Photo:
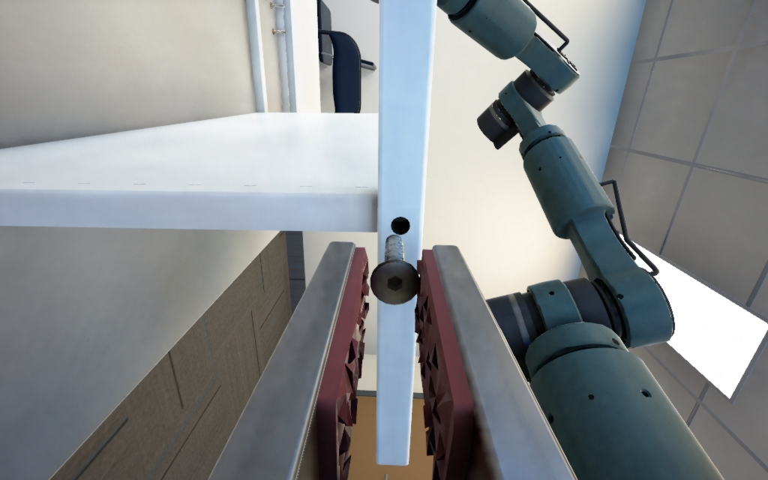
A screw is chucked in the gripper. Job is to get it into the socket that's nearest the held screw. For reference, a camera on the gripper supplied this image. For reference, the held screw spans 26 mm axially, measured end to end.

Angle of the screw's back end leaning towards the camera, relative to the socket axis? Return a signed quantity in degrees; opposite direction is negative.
4
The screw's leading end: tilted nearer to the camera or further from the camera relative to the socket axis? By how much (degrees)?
4° further
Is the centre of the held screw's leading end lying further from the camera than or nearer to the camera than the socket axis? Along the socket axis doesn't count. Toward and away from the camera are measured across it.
nearer
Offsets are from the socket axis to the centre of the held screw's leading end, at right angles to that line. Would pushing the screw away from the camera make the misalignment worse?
No
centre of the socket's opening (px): [400, 225]
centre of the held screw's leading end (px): [394, 241]
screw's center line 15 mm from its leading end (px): [394, 263]
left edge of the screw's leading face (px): [385, 242]
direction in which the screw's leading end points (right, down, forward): [0.02, -0.33, 0.94]
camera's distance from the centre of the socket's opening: 11.5 cm
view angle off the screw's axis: 19°
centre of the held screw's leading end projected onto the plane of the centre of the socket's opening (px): [394, 217]
